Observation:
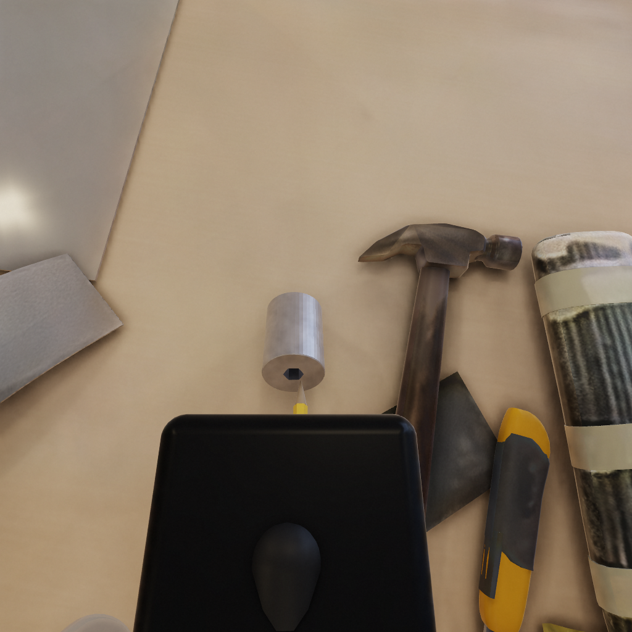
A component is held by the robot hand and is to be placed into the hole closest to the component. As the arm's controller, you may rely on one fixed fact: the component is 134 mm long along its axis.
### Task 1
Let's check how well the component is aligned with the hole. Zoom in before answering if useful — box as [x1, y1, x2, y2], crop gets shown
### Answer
[260, 320, 360, 420]
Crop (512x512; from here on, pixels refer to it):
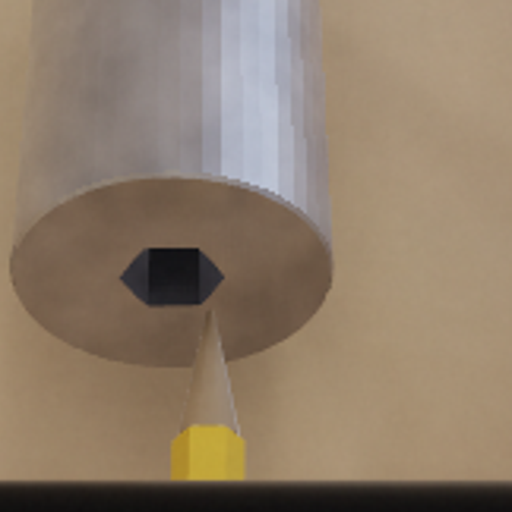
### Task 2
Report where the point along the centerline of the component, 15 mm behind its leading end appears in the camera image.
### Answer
(208, 431)
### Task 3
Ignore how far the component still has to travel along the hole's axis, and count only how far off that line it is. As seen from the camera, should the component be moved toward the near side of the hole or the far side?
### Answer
far
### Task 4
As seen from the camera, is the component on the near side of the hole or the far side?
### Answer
near
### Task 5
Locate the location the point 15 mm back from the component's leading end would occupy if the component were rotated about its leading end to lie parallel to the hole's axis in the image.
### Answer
(210, 425)
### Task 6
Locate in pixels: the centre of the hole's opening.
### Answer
(172, 277)
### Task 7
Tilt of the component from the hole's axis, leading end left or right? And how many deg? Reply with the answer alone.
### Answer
right, 1 degree
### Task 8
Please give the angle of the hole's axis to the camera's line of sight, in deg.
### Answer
53 degrees
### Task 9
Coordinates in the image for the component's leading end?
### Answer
(210, 311)
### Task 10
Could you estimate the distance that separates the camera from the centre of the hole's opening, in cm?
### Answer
24.7 cm
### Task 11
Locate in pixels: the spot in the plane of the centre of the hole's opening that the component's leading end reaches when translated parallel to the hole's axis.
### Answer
(210, 256)
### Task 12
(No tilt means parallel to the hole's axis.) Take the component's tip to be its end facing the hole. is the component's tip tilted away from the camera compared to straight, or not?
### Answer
no
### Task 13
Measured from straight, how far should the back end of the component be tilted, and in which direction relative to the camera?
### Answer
5°, toward the camera
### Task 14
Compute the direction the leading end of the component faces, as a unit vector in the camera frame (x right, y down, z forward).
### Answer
[-0.01, -0.77, 0.64]
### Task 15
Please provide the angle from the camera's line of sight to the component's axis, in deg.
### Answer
59 degrees
